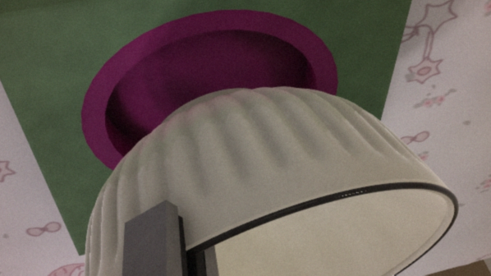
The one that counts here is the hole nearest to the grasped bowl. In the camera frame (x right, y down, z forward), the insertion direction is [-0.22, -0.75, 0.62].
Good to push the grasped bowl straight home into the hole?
No. Tilt the grasped bowl's rear end 6° left and 8° closer to the camera, pivoting on its leading end. Move the grasped bowl 1.4 mm right and 0.6 mm closer to the camera. Then guide it straight in.
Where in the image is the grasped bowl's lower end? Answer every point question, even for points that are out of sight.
(214, 129)
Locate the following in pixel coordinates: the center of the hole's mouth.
(213, 112)
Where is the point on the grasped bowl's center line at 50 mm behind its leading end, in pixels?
(264, 254)
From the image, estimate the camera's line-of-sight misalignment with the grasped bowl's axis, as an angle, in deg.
60°
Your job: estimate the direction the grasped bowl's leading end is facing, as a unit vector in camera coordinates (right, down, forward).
[-0.33, -0.80, 0.50]
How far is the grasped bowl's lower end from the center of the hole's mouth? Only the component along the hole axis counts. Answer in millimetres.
7.3 mm
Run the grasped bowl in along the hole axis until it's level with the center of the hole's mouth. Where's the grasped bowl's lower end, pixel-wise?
(210, 114)
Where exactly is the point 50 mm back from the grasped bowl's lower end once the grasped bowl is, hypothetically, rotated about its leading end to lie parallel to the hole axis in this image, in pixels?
(246, 251)
